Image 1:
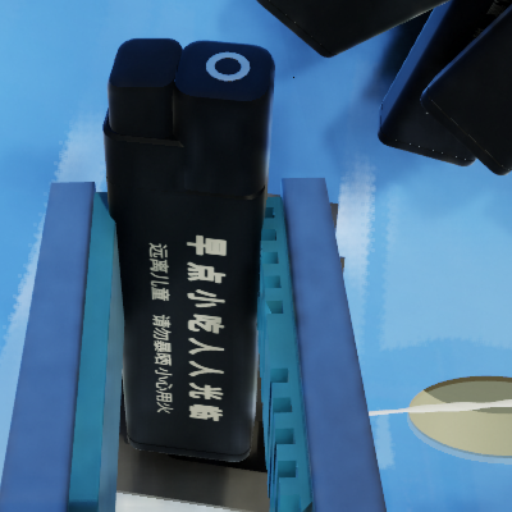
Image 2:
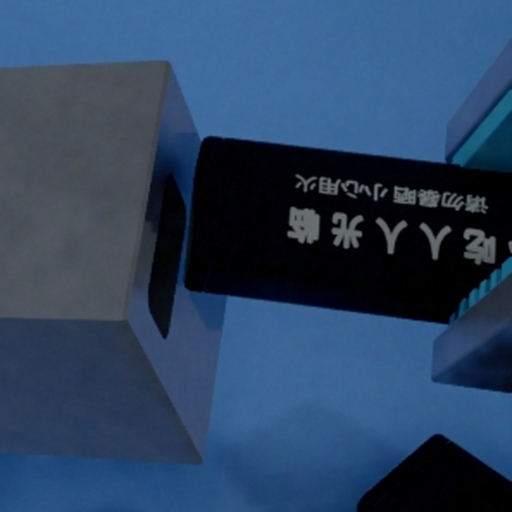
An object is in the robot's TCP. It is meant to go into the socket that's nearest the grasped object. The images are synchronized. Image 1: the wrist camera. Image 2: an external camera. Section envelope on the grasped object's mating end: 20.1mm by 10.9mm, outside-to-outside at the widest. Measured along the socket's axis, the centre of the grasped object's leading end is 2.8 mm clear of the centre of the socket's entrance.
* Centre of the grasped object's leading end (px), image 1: (191, 428)
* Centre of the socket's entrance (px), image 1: (229, 429)
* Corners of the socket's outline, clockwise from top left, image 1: (172, 384), (296, 403), (288, 476), (160, 456)
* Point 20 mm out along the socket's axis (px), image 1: (231, 399)
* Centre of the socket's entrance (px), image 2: (167, 255)
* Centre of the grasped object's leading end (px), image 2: (192, 212)
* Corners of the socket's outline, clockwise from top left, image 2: (168, 165), (188, 211), (166, 346), (145, 304)
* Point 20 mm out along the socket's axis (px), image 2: (320, 256)
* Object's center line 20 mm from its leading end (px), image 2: (344, 230)
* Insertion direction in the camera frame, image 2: [-0.90, -0.02, 0.44]
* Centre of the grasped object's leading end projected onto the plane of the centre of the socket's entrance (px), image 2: (171, 212)
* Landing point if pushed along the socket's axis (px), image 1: (192, 432)

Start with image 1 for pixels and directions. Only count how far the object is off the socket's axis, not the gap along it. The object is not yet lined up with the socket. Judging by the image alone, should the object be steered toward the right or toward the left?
Toward the right

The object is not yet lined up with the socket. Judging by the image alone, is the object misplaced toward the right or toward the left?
Toward the left

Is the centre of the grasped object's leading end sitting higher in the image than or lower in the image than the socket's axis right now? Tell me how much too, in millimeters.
Lower, 0.5 mm

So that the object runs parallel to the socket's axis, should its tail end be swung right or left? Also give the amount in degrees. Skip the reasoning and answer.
0°

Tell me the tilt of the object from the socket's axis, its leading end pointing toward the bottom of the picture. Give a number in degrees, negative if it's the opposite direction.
19

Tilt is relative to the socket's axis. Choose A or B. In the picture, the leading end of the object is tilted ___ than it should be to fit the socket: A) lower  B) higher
A

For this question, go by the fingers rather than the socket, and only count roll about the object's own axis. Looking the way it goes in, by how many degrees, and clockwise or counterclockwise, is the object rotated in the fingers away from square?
It's rotated 9° clockwise away from square.

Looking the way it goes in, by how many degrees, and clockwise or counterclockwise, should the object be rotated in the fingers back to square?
It should be rotated 9° counterclockwise back to square.

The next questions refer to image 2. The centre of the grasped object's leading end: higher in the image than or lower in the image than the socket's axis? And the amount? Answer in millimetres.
Higher, 5.9 mm

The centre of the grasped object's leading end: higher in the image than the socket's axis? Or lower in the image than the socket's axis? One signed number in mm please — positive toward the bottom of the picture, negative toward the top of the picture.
-5.9
